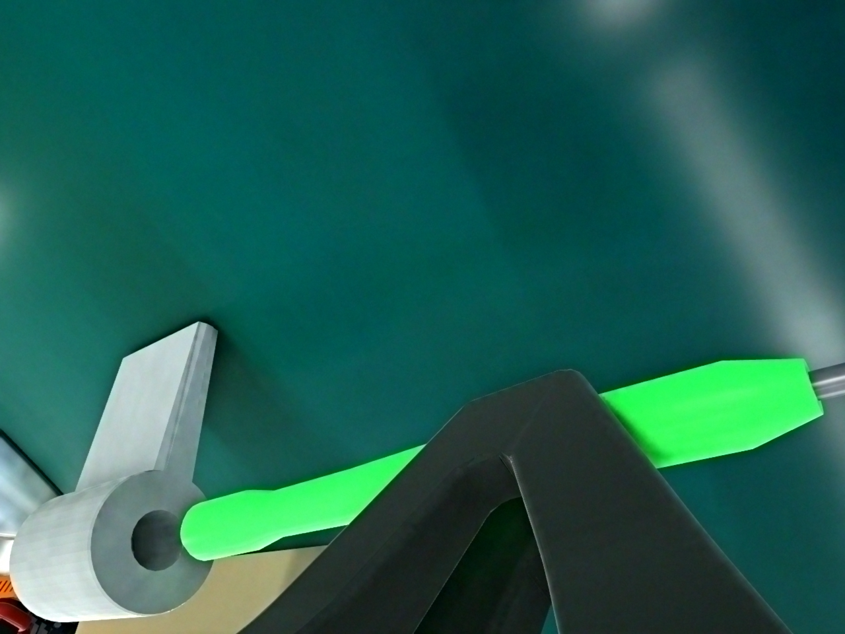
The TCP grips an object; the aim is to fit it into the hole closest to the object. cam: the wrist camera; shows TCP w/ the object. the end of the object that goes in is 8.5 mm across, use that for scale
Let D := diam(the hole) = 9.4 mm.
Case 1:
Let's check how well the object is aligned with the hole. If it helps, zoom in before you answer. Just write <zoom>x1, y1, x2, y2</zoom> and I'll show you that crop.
<zoom>80, 384, 330, 634</zoom>
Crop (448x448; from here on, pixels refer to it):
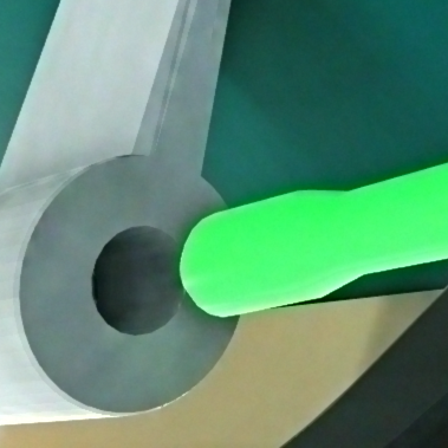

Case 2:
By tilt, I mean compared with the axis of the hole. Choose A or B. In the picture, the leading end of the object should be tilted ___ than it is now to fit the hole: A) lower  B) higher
B

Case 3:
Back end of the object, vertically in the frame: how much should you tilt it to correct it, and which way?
1.8°, down

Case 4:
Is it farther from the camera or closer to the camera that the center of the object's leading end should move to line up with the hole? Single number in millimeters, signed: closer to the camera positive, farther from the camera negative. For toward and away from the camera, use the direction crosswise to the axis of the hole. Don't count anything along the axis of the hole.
0.5

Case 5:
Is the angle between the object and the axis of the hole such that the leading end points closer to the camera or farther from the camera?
Closer
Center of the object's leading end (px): (205, 268)
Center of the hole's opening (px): (141, 279)
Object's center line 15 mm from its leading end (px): (324, 240)
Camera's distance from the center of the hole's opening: 12.5 cm
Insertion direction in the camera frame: [-0.77, 0.29, 0.57]
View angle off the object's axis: 37.6°
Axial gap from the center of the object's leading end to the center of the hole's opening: 9.3 mm
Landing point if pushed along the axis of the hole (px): (146, 279)
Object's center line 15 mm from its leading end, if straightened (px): (314, 248)
